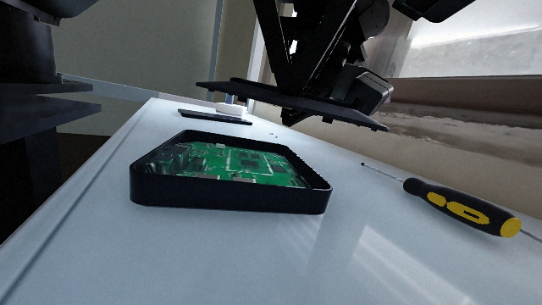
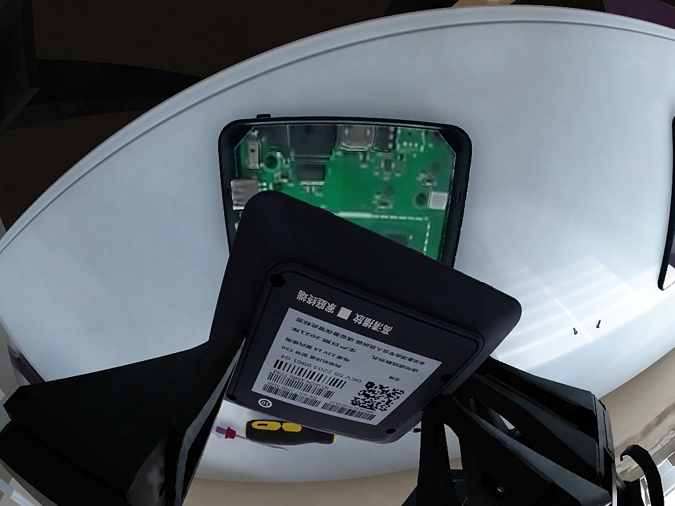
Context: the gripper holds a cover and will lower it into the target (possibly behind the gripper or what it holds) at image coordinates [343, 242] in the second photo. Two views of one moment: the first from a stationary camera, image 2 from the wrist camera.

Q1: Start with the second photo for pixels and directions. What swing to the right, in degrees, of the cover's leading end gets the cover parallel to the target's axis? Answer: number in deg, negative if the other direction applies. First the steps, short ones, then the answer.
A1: Leading end at [345, 357]
10 mm back along its center line: [344, 376]
If it were straight, that would be at [345, 376]
The difference has a component of 0.8 px to the left
At about 2.66 px/mm, that's 0.8 / 2.66 = 0.3 mm
Its back end leans asin(0.3 / 10) = 2° that way, so its leading end points to the right
Answer: -2
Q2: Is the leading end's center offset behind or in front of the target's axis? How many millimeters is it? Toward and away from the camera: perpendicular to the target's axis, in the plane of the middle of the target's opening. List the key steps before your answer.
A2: The second photo: leading end at [345, 357], target at [343, 242]
The first photo: leading end at [290, 111], target at [242, 151]
Let g be the gap along the axis, d the offset away from the second photo's camera, and s the offset to the right in the second photo
s ≈ -0.6 mm
In the second photo it looks 46.1 mm out along the axis: 0.4 g + 0.91 d = 46.1
In the first photo it looks 38.8 mm out along the axis: 0.96 g + 0.04 d + 0.28 s = 38.8
Solving: g = 39.2 mm, d = 33.4 mm
Answer: 33.4 mm behind
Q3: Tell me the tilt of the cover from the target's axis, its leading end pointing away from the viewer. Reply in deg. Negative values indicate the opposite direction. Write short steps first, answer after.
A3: Leading end at [345, 357]
10 mm back along its center line: [344, 376]
If it were straight, that would be at [345, 376]
The difference has a component of 0.2 px away from the viewer
At about 1.68 px/mm, that's 0.2 / 1.68 = 0.1 mm
Its back end leans asin(0.1 / 10) = 1° that way, so its leading end points toward the viewer
Answer: -1
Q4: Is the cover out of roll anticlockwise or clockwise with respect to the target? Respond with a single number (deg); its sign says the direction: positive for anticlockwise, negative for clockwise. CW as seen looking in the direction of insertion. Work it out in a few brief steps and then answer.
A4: Across its leading end, its midline runs from [218, 309] to [448, 387]
Matched to the target, that would run from [219, 347] to [470, 355]
So it's rolled about 23° clockwise
Answer: -23
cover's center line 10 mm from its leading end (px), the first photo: [294, 98]
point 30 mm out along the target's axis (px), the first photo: [248, 114]
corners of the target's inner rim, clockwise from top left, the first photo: [124, 170], [186, 128], [285, 144], [336, 190]
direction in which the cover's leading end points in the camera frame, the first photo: [-0.22, 0.93, 0.28]
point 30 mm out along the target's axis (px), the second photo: [344, 275]
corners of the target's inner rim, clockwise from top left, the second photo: [218, 124], [471, 130], [436, 331], [245, 328]
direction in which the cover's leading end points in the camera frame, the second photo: [0.04, -0.45, 0.89]
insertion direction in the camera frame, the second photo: [0.01, -0.44, 0.90]
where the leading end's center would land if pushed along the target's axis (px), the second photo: [344, 302]
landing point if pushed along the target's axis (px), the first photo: [280, 156]
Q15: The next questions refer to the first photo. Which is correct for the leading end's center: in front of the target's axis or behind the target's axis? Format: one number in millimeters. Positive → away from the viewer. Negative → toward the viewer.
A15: 8.2
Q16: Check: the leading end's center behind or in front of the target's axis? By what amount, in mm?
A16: 8.2 mm behind
